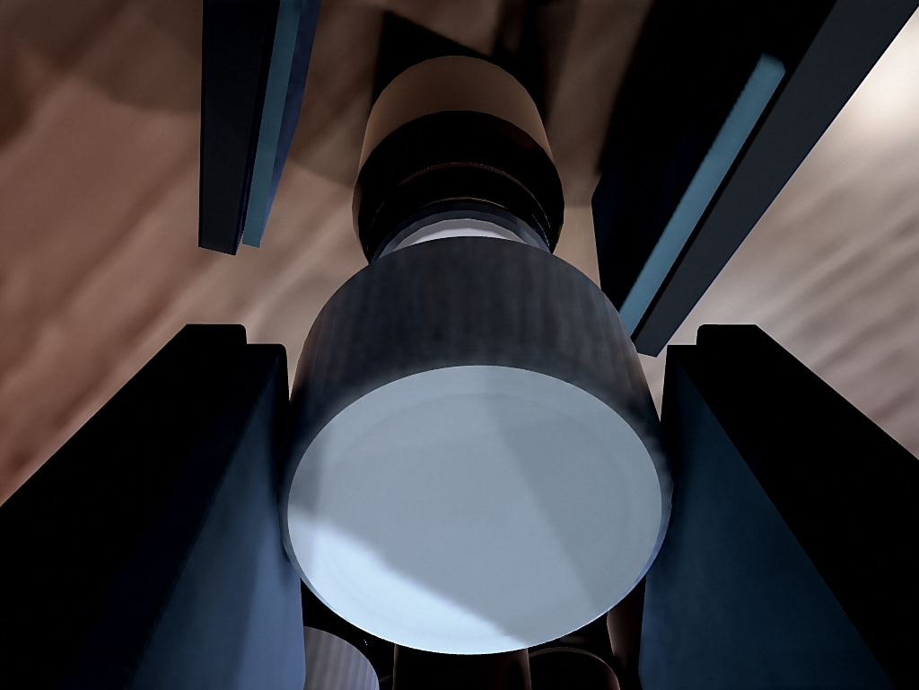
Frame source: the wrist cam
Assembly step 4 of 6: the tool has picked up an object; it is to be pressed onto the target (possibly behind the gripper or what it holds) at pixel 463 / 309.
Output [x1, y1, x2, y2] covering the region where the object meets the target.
[230, 110, 710, 590]
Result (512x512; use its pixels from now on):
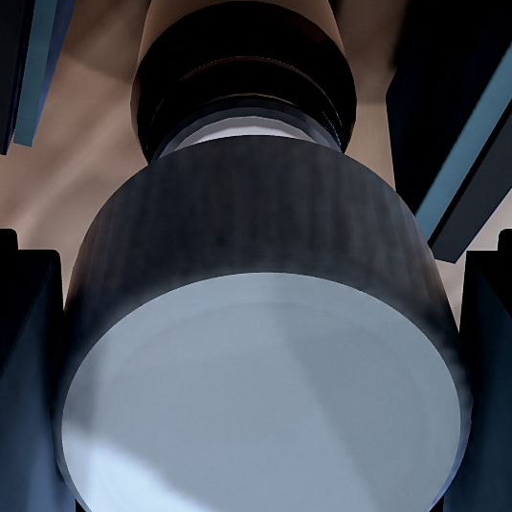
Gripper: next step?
It's lined up and straight, so guide it straight on.
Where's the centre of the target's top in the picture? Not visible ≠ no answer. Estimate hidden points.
[248, 212]
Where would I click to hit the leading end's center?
[253, 299]
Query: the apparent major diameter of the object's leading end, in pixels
363 px
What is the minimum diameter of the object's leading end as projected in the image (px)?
304 px
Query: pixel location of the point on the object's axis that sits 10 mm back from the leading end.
[258, 381]
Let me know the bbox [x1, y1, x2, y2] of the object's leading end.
[72, 132, 433, 438]
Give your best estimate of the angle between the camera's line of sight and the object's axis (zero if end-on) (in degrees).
33°
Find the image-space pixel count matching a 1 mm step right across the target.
11.0
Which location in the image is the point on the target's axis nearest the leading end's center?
[254, 317]
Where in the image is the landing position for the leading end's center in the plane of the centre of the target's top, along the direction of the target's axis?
[248, 196]
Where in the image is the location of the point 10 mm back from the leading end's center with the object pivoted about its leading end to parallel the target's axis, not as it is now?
[258, 383]
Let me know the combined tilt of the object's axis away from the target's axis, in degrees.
1°
